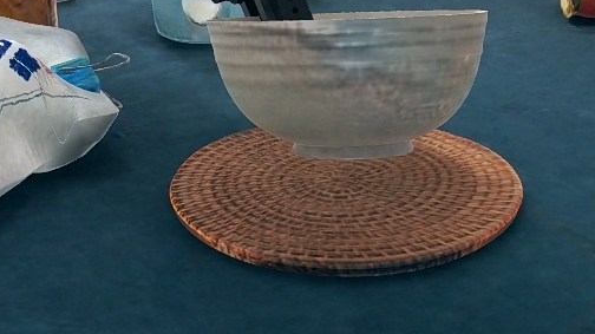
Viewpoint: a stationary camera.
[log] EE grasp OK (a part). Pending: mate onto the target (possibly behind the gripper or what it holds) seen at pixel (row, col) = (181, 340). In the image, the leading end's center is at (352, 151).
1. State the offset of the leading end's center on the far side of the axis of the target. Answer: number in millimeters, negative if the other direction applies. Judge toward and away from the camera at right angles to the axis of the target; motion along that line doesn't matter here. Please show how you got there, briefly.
Leading end at (352, 151), target at (340, 181)
Gap along the axis ≈ 21.1 mm
Pushed straight on, it lands at (352, 196)
Its miss has a component of 15.6 px towards the camera
Scale that way ≈ 0.93 px/mm
Offset = 15.6 / 0.93 = 16.8 mm
Answer: -16.8
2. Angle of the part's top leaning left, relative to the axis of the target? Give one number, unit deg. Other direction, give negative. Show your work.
Leading end at (352, 151)
50 mm back along its center line: (349, 32)
If it were straight, that would be at (352, 38)
The difference has a component of 2.9 px left
At about 2.43 px/mm, that's 2.9 / 2.43 = 1.2 mm
Its top leans asin(1.2 / 50) = 1° that way, so its leading end points right
Answer: 1
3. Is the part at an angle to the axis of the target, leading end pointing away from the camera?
no
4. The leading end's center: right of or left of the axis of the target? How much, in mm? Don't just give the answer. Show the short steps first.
Leading end at (352, 151), target at (340, 181)
Gap along the axis ≈ 21.1 mm
Pushed straight on, it lands at (352, 196)
Its miss has a component of 11.6 px right
Scale that way ≈ 2.31 px/mm
Offset = 11.6 / 2.31 = 5.0 mm
Answer: right, 5.0 mm
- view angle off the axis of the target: 66 degrees
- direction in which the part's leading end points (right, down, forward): [0.04, 0.99, 0.10]
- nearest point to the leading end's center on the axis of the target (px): (340, 136)
